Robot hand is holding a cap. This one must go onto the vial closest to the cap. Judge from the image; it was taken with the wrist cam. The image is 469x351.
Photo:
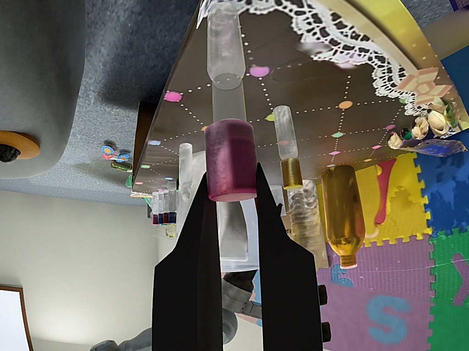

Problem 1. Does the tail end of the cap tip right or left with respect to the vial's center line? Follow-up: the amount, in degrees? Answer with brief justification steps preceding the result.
Leading end at (228, 130)
20 mm back along its center line: (233, 187)
If it were straight, that would be at (232, 187)
The difference has a component of 1.7 px right
At about 3.14 px/mm, that's 1.7 / 3.14 = 0.5 mm
Its tail end leans asin(0.5 / 20) = 1° that way, so its leading end points left
Answer: Right, 1°

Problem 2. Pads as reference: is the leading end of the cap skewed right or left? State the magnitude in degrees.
Right, 1°

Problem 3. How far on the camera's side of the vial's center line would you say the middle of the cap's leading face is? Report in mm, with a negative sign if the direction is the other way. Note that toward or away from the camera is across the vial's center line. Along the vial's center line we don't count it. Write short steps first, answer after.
Leading end at (228, 130), vial at (230, 126)
Gap along the axis ≈ 4.5 mm
Pushed straight on, it lands at (228, 119)
Its miss has a component of 7.0 px toward the camera
Scale that way ≈ 1.29 px/mm
Offset = 7.0 / 1.29 = 5.4 mm
Answer: 5.4

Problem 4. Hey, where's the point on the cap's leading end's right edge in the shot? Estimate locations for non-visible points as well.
(252, 128)
